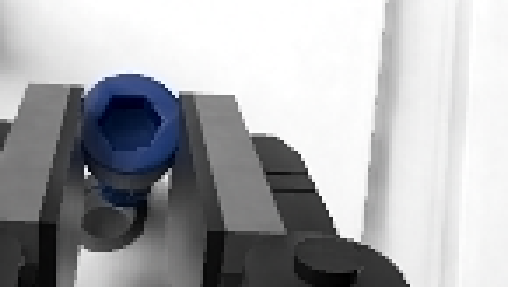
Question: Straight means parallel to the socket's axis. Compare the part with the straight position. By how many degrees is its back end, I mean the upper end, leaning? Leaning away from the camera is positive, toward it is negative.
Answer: -7°
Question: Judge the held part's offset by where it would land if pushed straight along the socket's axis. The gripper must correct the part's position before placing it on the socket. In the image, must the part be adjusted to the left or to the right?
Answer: To the left
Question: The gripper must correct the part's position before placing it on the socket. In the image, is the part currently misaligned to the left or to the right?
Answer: To the right
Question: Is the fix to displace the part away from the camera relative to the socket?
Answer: No
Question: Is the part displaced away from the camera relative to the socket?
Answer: Yes
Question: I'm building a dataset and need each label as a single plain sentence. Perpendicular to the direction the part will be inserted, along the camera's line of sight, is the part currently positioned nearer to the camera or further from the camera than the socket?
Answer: It is positioned further from the camera.
